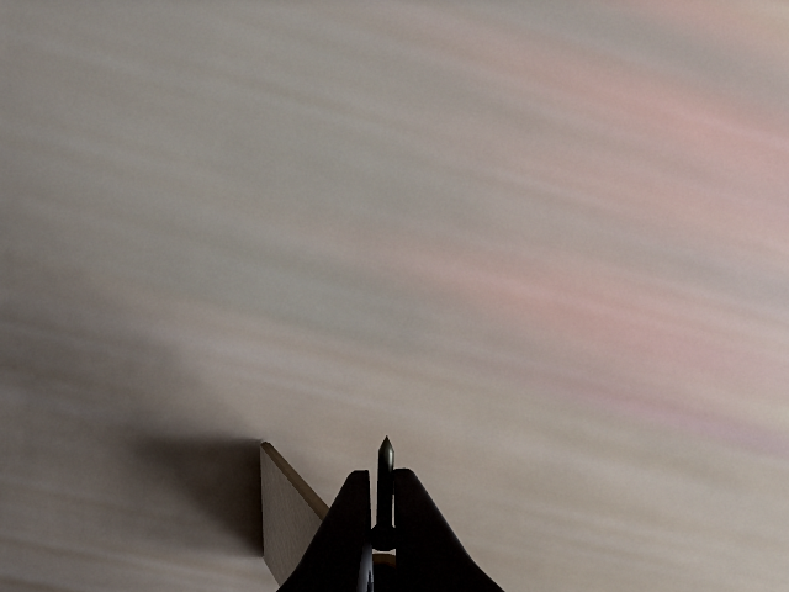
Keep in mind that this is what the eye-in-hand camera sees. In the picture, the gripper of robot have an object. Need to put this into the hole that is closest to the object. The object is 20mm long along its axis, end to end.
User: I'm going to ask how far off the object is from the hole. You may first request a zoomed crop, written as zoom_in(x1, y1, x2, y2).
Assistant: zoom_in(280, 362, 510, 592)
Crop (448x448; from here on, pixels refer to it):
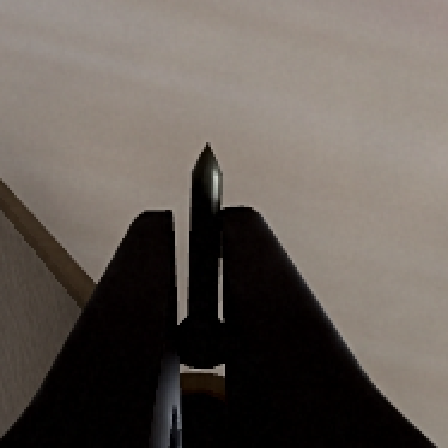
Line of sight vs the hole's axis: 51.0°
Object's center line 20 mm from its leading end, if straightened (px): x=205, y=144
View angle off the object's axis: 55.2°
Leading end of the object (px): x=201, y=348
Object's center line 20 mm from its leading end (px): x=207, y=141
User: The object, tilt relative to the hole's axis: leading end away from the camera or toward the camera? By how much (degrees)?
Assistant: Toward, 1.4°
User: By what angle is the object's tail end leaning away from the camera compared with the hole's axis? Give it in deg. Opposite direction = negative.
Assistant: 1.4
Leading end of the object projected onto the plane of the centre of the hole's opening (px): x=200, y=403
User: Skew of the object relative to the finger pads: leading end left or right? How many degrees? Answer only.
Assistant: Left, 3.2°
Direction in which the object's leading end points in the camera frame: [-0.03, 0.97, 0.23]
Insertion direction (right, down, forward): [-0.02, 0.97, 0.25]
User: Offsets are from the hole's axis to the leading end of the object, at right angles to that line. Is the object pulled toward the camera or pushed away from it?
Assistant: pushed
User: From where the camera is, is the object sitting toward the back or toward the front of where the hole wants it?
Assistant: back
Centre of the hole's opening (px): x=196, y=418
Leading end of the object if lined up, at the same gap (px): x=197, y=362
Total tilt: 1.5°
